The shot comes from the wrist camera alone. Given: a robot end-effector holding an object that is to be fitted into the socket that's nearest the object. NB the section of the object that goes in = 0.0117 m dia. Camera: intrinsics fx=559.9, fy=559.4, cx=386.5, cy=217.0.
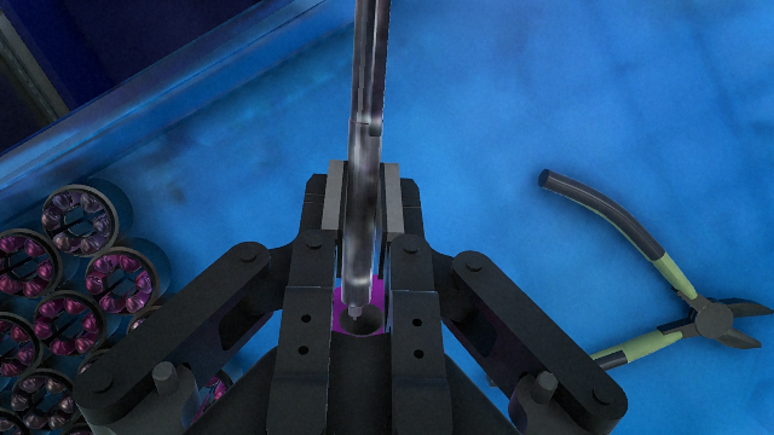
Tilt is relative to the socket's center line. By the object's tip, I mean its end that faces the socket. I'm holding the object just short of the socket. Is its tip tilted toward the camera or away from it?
Toward the camera.
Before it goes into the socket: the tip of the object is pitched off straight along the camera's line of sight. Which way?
Toward the lens
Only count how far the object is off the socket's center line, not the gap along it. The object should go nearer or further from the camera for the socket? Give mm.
Further, 2.1 mm.
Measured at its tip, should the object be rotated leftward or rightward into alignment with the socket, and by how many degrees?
Rightward, 4°
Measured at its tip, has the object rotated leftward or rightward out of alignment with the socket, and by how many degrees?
Leftward, 4°
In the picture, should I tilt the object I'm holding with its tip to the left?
No
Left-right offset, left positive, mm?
2.9 mm
